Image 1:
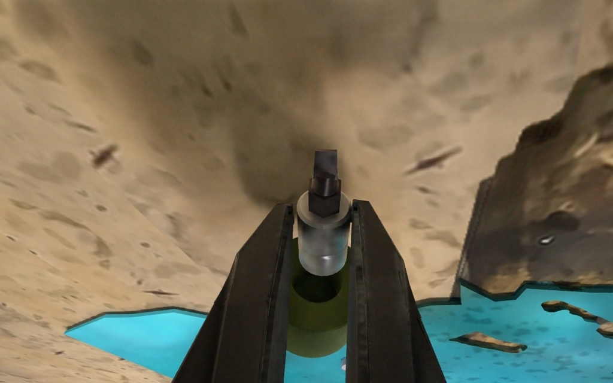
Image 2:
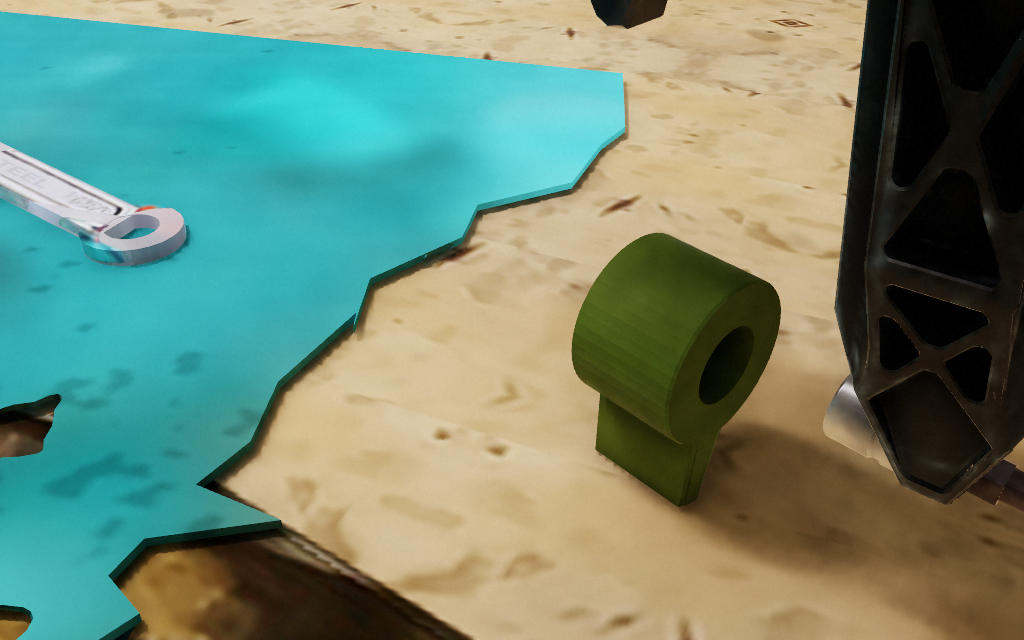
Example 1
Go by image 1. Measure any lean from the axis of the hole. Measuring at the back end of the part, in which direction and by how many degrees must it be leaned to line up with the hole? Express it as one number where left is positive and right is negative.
-4.5°
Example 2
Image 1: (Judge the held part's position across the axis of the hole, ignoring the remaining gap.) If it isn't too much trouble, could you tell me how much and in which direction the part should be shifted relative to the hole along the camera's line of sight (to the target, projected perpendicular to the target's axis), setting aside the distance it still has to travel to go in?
5.1 mm away from the camera
